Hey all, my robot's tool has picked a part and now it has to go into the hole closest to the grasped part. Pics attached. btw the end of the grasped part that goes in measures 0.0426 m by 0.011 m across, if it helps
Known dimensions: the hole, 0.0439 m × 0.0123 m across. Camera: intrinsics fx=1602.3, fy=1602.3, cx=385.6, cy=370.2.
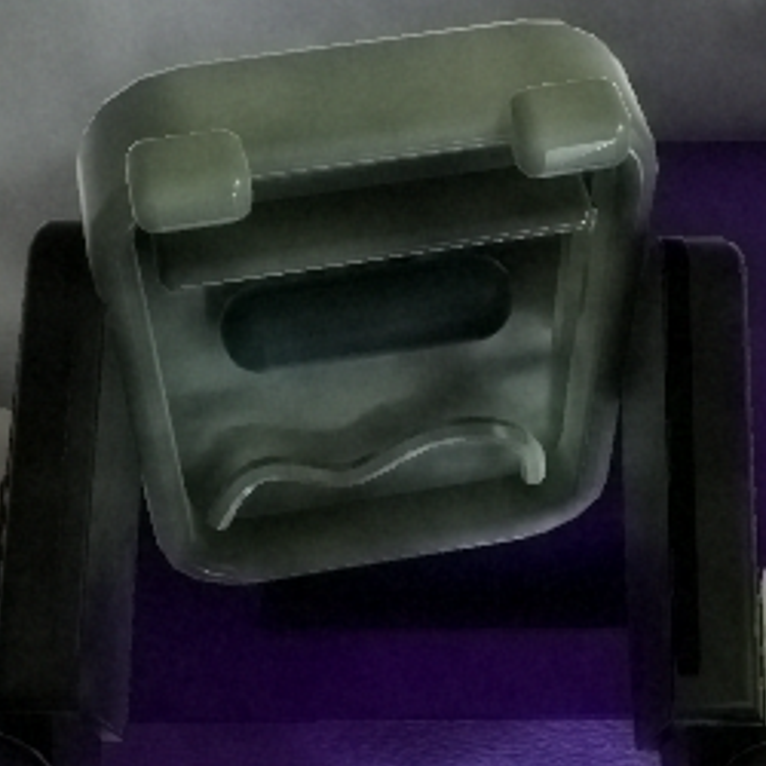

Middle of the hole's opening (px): x=464, y=573
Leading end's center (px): x=382, y=519
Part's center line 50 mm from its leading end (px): x=375, y=146
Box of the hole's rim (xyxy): [246, 519, 685, 630]
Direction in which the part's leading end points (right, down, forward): [0.01, 0.62, 0.78]
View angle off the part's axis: 33°
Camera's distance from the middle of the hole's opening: 16.5 cm
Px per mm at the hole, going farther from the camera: 8.7
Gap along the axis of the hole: 8.6 mm
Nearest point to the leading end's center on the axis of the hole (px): x=467, y=532
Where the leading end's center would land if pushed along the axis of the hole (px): x=382, y=560
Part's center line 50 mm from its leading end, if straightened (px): x=381, y=179

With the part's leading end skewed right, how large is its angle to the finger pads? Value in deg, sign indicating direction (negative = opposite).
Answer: +2

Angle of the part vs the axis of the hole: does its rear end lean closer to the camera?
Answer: No

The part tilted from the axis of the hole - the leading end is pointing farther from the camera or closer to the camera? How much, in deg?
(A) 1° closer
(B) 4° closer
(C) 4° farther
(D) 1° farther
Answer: B

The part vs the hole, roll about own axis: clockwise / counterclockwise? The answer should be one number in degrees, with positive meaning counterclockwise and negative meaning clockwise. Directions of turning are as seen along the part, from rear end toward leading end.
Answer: +11

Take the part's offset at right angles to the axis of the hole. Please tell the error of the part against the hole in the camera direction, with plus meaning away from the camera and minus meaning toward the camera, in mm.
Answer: +1.1 mm

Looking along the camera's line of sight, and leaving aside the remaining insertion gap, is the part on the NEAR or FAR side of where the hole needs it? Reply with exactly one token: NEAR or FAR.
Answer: FAR

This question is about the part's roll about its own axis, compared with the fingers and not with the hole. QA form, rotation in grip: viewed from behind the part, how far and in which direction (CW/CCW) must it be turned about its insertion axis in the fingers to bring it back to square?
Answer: 11° CW

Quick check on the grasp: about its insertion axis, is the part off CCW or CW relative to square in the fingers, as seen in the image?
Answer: CCW
